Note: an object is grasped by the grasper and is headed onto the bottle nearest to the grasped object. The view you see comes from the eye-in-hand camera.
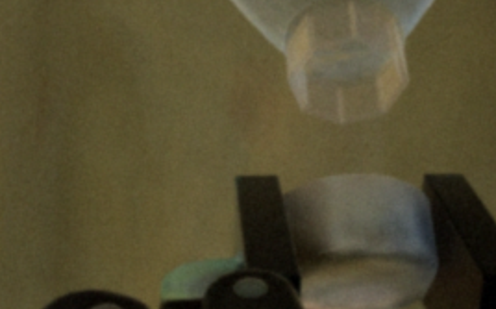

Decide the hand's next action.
Swing the object's tail end 13 deg to the near side, pivoting on its leading end. Shift the object 2.2 mm right and 2.3 mm to the near side. Then slide it straight on.
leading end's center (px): [348, 211]
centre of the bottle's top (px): [348, 81]
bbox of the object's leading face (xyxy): [266, 170, 431, 247]
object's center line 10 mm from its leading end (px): [353, 264]
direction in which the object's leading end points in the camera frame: [-0.02, -0.86, 0.51]
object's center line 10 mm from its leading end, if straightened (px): [352, 258]
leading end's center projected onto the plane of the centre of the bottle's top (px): [337, 91]
